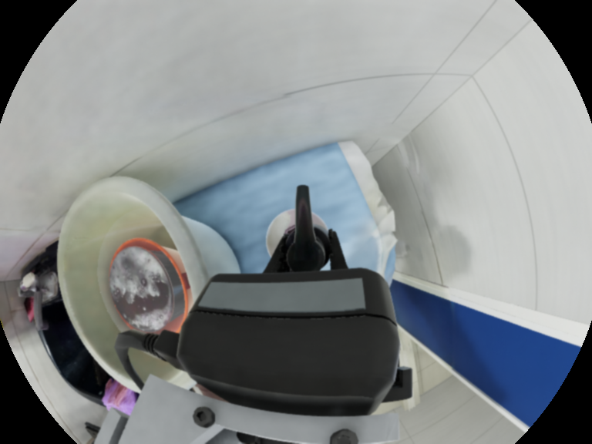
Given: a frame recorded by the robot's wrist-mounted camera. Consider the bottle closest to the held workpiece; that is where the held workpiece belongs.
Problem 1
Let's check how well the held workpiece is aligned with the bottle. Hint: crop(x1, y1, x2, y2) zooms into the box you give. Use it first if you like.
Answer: crop(270, 200, 370, 300)
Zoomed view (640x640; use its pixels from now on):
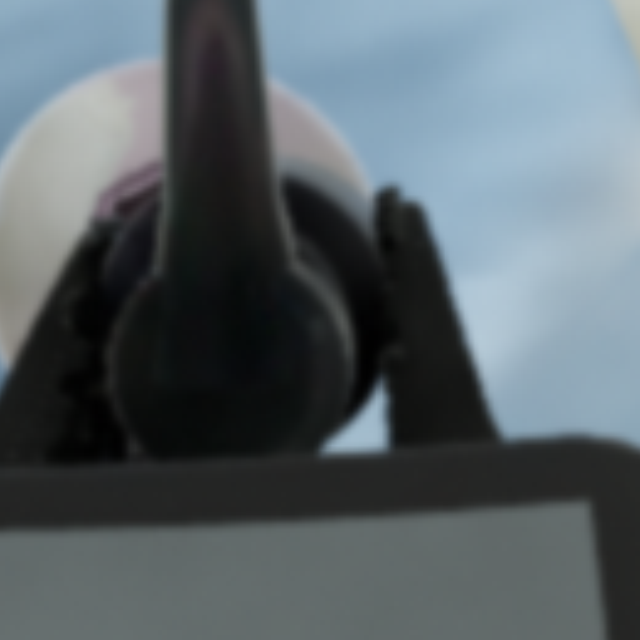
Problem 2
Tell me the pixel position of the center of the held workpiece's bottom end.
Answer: (267, 293)
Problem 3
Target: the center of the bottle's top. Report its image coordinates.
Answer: (186, 261)
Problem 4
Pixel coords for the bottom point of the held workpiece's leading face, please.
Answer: (268, 428)
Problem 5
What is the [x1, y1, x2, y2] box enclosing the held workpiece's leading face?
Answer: [133, 154, 404, 427]
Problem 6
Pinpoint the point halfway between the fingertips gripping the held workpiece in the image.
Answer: (259, 236)
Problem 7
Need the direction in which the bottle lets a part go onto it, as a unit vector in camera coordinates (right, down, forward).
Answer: [-0.01, 0.06, 1.00]
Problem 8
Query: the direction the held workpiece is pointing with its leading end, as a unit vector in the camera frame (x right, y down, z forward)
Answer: [0.20, -0.04, 0.98]
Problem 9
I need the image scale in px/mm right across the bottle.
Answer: 8.7
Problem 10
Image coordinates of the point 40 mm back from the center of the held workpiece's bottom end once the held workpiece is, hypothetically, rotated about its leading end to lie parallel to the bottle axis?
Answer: (307, 315)
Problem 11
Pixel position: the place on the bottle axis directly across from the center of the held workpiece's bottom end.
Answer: (187, 263)
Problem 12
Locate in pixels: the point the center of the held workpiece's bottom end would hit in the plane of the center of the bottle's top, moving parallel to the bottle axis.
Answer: (262, 290)
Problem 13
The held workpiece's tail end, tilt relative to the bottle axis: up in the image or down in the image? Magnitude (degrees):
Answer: down, 6.1°
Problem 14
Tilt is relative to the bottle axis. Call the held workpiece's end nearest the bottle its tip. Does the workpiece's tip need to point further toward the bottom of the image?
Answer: Yes
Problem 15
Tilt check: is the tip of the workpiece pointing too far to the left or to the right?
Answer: right
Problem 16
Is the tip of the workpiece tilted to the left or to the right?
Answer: The tip is tilted to the right.
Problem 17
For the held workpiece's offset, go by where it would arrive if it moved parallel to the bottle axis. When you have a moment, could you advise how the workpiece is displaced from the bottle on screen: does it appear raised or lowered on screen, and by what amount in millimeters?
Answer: Lowered, 3 mm
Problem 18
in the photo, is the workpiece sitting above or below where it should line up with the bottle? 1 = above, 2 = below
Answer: 2
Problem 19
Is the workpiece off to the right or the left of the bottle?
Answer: It's off to the right.
